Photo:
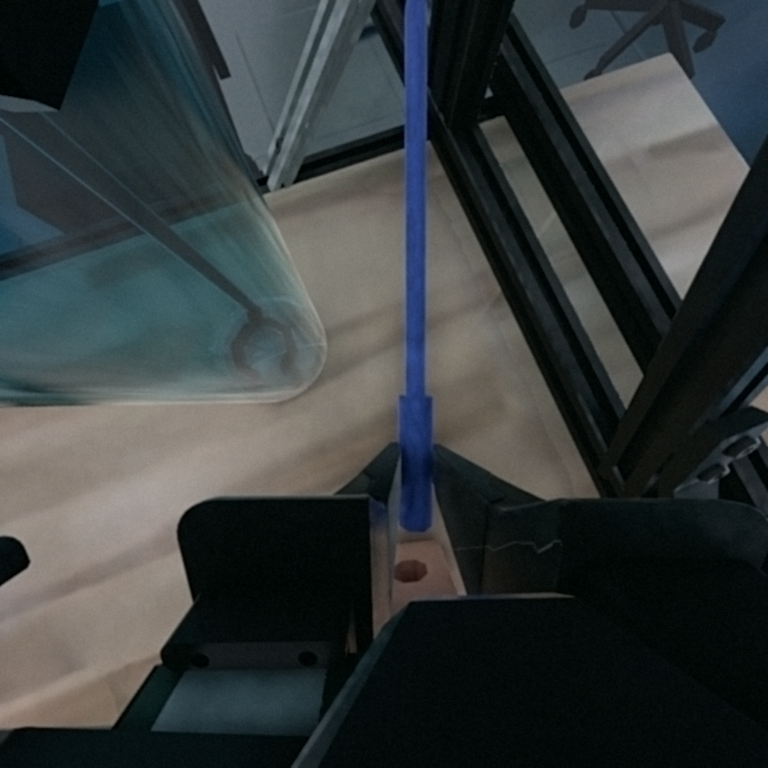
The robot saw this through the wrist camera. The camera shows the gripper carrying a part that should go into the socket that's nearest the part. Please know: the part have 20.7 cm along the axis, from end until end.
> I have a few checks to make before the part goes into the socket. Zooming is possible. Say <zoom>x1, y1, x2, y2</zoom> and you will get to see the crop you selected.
<zoom>340, 430, 550, 640</zoom>
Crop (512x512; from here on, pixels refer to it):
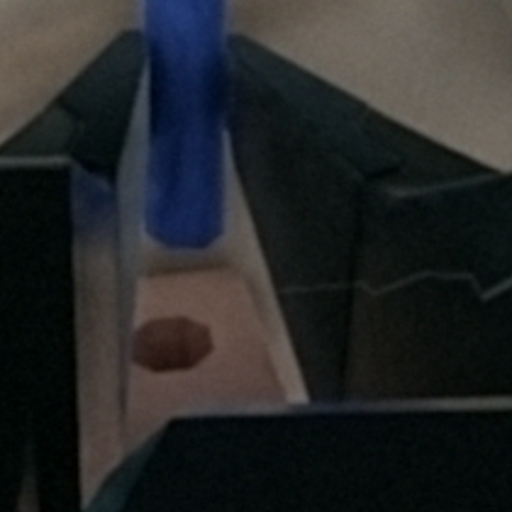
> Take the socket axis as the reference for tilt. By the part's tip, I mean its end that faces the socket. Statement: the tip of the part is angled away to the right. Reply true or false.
false
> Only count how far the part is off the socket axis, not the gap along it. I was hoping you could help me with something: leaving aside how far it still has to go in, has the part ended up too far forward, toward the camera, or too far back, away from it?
forward
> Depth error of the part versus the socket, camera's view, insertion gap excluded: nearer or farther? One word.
nearer
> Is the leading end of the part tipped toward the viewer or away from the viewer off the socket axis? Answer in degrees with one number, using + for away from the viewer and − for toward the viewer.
11.3
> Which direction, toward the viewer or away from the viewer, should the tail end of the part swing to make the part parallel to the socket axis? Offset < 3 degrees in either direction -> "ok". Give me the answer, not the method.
away
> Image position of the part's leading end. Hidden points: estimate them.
(182, 224)
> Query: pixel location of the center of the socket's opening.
(169, 342)
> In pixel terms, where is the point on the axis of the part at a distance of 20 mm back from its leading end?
(182, 115)
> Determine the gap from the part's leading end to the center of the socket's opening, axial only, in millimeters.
21.2 mm
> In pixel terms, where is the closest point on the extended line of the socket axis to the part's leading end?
(154, 217)
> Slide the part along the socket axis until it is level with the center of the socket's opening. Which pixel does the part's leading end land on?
(198, 354)
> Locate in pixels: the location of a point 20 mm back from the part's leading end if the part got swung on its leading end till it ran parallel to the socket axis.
(168, 108)
